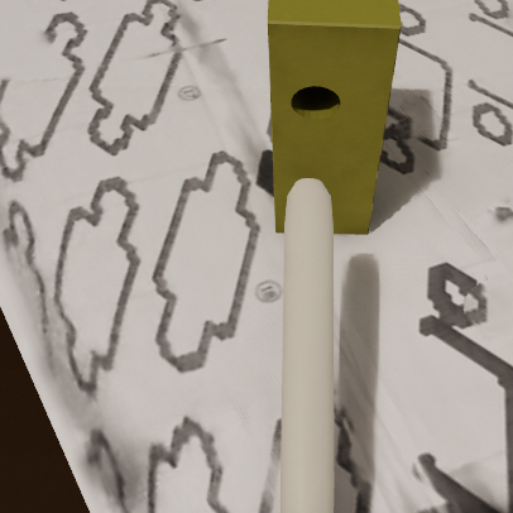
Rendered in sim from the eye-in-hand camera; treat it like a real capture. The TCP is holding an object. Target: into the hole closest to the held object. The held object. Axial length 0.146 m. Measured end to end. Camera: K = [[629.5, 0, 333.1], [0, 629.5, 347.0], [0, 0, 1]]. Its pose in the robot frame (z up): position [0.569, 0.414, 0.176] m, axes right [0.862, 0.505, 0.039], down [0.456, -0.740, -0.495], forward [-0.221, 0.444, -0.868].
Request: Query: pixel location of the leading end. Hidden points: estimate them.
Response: (309, 183)
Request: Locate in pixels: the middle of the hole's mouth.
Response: (315, 103)
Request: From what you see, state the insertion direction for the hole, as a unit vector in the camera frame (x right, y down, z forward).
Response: [-0.02, -0.87, 0.49]
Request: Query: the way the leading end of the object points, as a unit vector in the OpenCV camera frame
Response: [-0.01, -0.96, 0.28]
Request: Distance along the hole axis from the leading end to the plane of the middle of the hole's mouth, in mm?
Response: 28.2 mm
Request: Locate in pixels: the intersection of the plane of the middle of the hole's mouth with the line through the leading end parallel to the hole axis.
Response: (308, 108)
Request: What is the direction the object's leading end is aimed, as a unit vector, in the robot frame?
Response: [-0.51, 0.83, 0.23]
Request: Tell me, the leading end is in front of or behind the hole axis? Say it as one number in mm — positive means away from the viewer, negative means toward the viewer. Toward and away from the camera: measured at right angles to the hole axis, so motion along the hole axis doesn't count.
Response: 1.7
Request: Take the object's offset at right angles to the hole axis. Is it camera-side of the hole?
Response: No.
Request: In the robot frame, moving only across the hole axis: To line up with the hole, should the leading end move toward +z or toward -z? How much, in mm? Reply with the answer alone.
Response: 1.8 mm +z
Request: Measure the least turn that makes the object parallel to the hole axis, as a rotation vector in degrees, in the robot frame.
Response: [-11, -7, 0]
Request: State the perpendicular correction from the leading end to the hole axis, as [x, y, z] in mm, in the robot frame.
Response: [1.7, 1.0, 1.8]
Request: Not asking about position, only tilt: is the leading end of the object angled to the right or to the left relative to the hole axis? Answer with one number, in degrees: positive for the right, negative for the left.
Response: 1
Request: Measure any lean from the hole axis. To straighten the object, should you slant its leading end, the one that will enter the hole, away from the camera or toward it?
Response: away
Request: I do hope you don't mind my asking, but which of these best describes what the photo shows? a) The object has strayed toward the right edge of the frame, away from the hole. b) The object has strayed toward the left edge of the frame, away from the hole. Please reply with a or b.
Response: b
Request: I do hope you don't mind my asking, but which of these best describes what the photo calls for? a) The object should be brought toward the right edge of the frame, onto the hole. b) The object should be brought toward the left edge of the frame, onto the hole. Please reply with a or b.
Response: a
